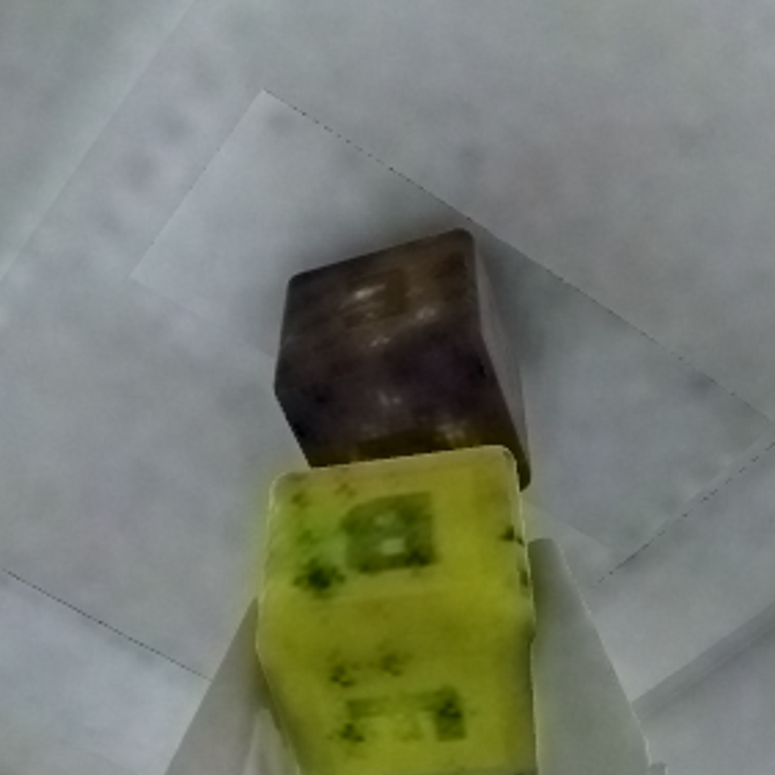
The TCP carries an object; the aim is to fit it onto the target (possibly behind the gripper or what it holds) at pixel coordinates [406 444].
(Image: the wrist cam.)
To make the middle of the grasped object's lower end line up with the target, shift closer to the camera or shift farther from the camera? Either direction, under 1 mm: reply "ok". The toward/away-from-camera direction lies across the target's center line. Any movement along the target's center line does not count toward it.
ok

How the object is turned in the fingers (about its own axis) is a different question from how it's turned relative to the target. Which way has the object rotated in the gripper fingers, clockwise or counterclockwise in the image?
Clockwise

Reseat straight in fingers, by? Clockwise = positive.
-6°

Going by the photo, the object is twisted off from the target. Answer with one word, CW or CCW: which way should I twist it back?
CCW

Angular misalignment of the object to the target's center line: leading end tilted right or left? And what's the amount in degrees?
Left, 1°

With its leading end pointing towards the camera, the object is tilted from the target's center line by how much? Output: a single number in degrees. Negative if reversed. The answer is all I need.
-1
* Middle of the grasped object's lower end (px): (407, 540)
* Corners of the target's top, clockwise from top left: (271, 391), (476, 337), (531, 493), (343, 538)
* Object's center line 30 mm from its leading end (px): (410, 685)
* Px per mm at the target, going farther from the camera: 4.5
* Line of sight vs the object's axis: 43°
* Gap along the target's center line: 23.1 mm
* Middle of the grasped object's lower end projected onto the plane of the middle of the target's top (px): (407, 445)
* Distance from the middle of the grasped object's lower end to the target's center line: 0.3 mm
